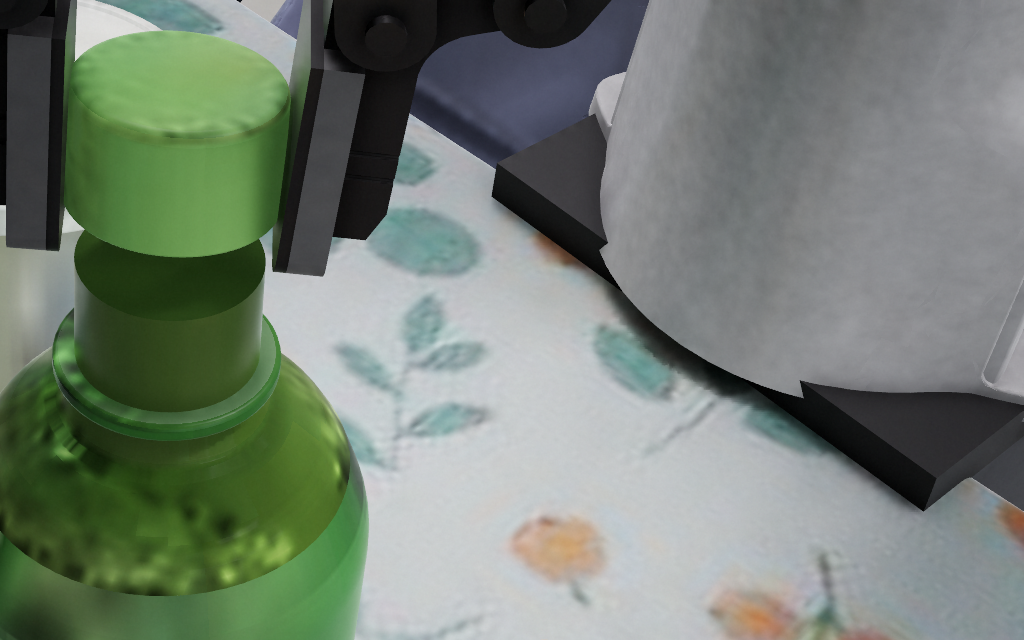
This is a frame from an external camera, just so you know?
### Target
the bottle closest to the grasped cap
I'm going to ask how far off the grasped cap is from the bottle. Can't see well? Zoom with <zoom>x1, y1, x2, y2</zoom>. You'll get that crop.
<zoom>0, 20, 380, 400</zoom>
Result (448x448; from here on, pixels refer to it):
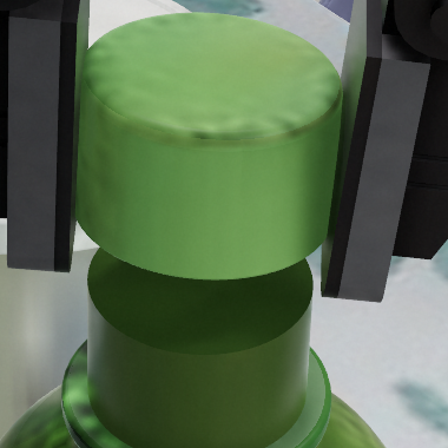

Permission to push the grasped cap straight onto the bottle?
No. Swing the grasped cap's back end 6° closer to the camera, pivoting on its leading end. Then slide it straight on.
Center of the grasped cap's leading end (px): [204, 208]
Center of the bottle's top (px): [201, 279]
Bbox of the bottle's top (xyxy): [87, 209, 313, 354]
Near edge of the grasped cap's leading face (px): [201, 281]
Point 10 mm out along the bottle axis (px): [203, 213]
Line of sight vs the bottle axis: 50°
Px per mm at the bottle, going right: 8.7
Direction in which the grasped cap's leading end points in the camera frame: [-0.15, 0.81, 0.57]

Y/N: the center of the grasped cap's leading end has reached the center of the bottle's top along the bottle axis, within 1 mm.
No
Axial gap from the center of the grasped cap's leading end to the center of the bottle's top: 0.011 m
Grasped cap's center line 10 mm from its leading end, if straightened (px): [206, 137]
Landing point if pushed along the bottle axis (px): [201, 280]
